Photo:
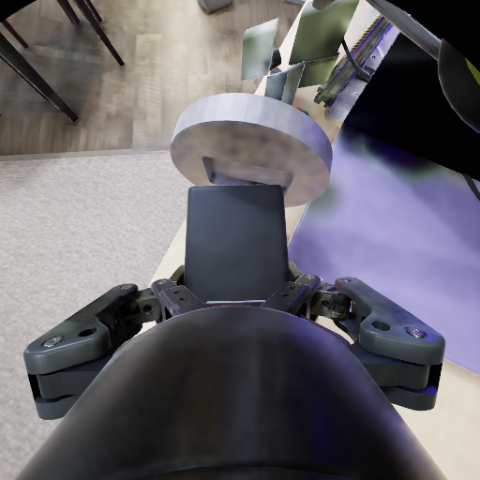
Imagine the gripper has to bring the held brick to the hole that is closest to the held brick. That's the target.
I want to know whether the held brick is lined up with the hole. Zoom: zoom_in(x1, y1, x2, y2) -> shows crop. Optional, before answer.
zoom_in(120, 150, 330, 360)
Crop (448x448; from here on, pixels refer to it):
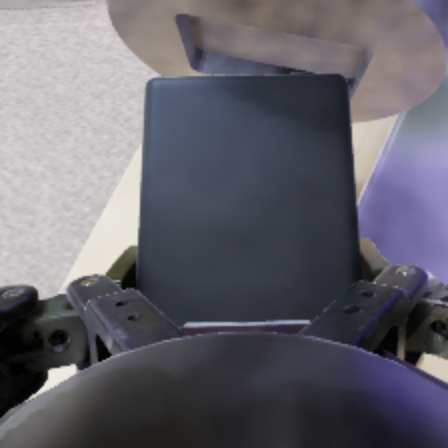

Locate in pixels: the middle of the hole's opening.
(271, 61)

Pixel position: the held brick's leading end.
(247, 97)

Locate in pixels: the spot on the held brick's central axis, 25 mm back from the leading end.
(248, 156)

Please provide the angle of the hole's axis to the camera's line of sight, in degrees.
63

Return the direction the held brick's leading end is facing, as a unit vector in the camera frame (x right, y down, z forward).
[-0.02, -0.97, 0.23]

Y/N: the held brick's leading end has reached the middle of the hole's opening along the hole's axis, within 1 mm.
No

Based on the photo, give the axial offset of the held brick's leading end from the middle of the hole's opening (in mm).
19

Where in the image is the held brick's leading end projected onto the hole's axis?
(262, 103)

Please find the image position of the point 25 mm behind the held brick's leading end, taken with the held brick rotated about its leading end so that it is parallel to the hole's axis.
(234, 155)

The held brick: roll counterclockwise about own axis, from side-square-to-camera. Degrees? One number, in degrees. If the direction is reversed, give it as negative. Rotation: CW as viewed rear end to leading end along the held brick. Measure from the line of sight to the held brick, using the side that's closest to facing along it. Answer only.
1

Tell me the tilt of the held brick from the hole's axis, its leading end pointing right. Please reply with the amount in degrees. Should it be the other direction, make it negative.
-13

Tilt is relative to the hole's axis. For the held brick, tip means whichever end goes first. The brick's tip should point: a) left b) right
b

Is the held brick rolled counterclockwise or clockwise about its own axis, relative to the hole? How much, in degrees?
0°

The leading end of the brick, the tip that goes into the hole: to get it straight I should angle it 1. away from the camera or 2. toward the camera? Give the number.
2

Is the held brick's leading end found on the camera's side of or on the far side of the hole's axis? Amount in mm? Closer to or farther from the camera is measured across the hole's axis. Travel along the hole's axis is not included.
2 mm to the camera's side

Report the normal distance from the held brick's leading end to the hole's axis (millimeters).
7
